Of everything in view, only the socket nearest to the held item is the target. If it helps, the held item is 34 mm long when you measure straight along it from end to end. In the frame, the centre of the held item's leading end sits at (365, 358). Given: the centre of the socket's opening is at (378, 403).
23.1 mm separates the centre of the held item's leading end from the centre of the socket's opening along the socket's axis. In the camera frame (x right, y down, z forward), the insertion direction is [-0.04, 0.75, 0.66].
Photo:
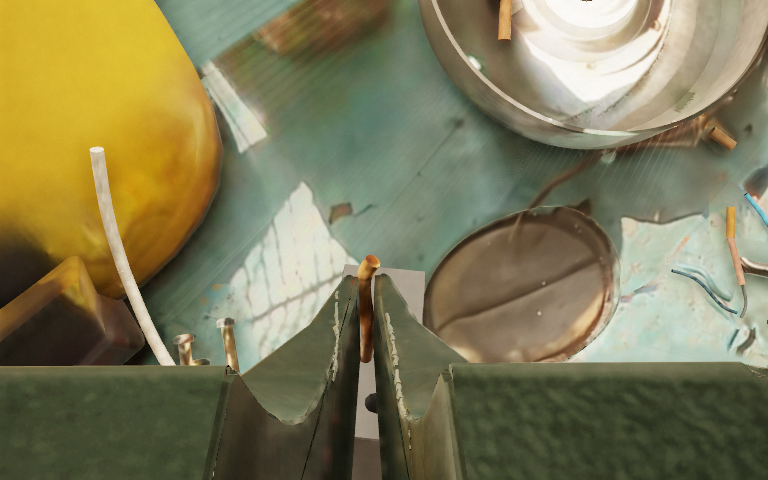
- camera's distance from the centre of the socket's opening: 18.9 cm
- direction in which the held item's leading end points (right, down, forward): [-0.02, 0.76, 0.64]
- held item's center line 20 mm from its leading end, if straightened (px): (367, 303)
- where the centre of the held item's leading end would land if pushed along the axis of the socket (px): (363, 411)
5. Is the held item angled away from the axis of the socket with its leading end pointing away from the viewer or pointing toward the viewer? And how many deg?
0.9° toward
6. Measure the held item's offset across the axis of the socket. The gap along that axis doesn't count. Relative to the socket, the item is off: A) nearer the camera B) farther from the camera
A
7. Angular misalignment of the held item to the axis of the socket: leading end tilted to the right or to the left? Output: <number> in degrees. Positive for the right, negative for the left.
1.1
